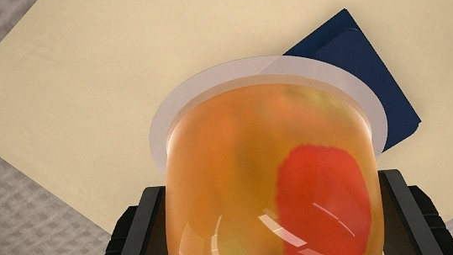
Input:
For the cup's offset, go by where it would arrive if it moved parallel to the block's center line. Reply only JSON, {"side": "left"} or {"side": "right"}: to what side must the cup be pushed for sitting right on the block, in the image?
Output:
{"side": "right"}
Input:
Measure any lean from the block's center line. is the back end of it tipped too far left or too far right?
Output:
left
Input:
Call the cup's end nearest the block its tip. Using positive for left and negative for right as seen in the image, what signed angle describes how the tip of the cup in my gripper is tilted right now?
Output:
-3°
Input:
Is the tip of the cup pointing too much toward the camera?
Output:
Yes
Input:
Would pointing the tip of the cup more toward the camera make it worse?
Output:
Yes
